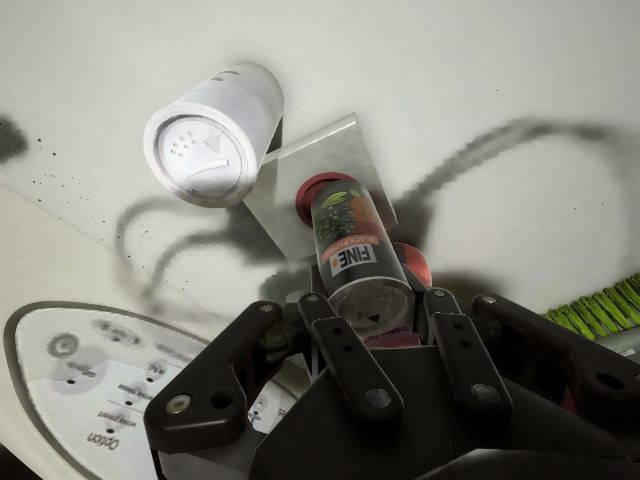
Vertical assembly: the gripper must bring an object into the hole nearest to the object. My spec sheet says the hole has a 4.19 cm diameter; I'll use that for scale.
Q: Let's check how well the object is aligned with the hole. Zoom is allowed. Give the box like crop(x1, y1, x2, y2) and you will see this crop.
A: crop(240, 130, 450, 340)
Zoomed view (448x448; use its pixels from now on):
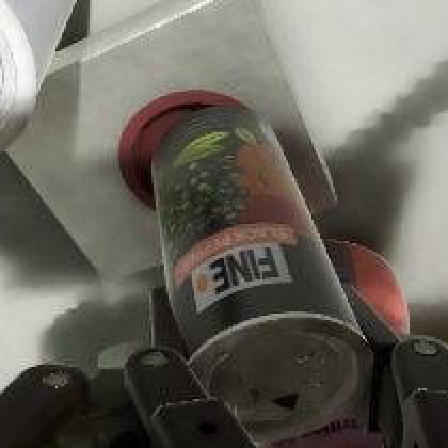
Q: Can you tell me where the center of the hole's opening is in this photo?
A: [195, 160]
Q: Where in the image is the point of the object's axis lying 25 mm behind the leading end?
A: [228, 211]
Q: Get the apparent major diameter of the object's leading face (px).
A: 130 px
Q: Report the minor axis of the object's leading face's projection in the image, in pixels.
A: 107 px
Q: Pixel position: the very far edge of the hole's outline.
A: [195, 210]
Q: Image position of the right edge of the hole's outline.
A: [259, 160]
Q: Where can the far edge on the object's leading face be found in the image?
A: [214, 214]
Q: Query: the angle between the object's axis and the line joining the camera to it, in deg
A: 34°
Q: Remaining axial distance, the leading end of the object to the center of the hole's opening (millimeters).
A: 4.6 mm
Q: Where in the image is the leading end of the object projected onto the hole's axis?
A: [195, 168]
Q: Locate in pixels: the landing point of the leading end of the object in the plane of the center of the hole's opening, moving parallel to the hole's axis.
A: [215, 155]
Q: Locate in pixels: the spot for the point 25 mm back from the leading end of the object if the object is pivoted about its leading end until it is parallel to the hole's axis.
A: [216, 212]
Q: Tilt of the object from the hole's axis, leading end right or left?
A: left
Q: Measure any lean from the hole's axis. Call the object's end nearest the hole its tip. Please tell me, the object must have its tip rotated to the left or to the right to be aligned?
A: To the right.
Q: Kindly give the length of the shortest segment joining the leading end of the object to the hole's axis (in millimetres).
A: 6.9 mm
